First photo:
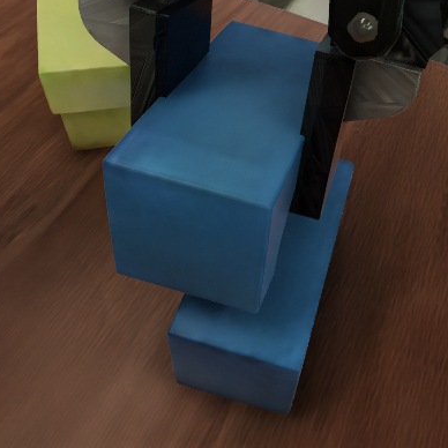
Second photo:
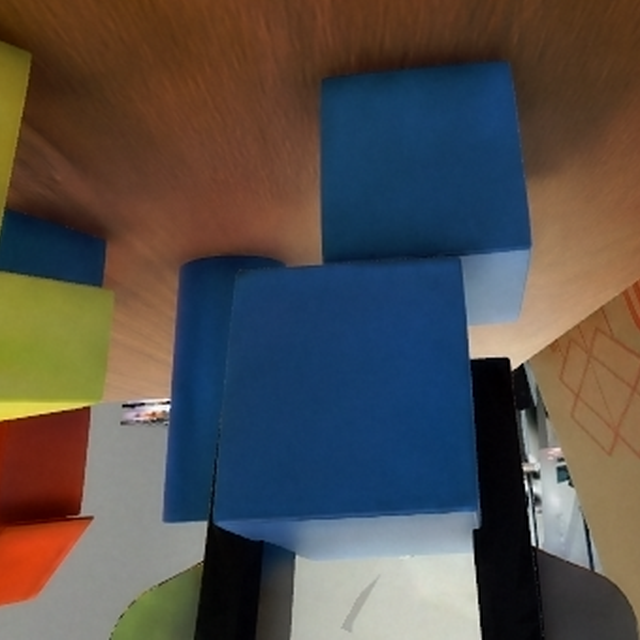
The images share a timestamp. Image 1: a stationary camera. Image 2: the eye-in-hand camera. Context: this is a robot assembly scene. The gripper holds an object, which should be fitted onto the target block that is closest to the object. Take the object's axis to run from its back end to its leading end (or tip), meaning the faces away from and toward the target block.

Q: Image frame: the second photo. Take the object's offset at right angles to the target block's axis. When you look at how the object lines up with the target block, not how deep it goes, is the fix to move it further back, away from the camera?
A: Yes

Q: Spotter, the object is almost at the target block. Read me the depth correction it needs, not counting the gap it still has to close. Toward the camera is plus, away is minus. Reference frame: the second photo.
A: -3.4 mm

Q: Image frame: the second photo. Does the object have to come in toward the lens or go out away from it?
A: out

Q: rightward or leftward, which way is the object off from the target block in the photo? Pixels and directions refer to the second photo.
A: leftward

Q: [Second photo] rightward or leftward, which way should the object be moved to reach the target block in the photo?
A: rightward

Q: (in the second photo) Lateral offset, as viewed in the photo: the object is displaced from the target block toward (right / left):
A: Left

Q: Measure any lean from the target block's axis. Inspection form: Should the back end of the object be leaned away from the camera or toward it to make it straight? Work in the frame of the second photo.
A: The back end should be leaned 9° away from the camera.
